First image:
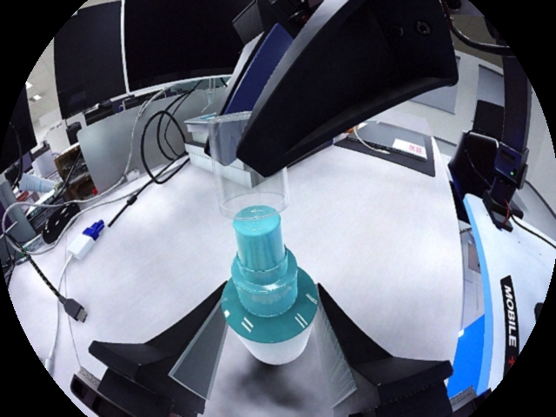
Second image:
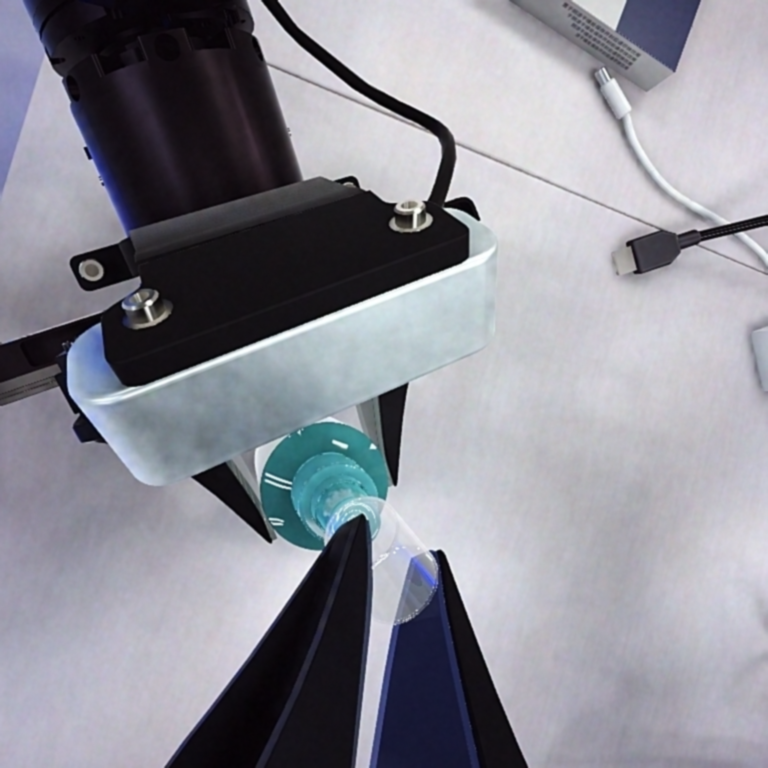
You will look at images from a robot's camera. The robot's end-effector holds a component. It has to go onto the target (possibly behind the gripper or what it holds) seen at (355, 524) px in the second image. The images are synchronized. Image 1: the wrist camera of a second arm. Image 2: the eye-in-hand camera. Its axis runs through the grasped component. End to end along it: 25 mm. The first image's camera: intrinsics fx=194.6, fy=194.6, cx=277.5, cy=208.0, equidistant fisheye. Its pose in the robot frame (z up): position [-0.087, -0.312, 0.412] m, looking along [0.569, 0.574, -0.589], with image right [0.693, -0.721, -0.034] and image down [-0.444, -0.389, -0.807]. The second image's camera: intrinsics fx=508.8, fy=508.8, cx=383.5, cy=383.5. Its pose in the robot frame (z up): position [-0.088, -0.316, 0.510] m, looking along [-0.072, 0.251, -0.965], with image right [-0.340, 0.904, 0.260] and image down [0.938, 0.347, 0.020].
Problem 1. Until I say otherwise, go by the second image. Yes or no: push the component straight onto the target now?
No. Tilt the component's back end 7 degrees left and 10 degrees up in the image, pivoting on its leading end. Then slide it straight on.
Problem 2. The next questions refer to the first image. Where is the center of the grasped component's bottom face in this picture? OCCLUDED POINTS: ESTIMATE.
(254, 204)
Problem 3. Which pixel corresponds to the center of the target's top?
(256, 218)
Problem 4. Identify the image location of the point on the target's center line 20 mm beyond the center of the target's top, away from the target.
(248, 153)
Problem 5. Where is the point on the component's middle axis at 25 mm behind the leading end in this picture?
(244, 115)
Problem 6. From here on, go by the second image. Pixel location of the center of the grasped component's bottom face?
(362, 533)
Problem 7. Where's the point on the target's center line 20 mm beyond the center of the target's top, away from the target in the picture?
(373, 548)
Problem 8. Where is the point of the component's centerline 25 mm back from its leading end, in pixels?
(400, 586)
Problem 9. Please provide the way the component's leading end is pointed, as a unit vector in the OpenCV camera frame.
[-0.37, -0.20, 0.91]
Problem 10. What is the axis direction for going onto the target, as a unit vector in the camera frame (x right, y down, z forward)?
[-0.26, -0.02, 0.97]
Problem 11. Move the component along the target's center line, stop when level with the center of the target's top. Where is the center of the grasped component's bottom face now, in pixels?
(359, 528)
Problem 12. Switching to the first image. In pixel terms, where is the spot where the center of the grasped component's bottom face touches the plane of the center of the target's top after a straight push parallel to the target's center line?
(255, 214)
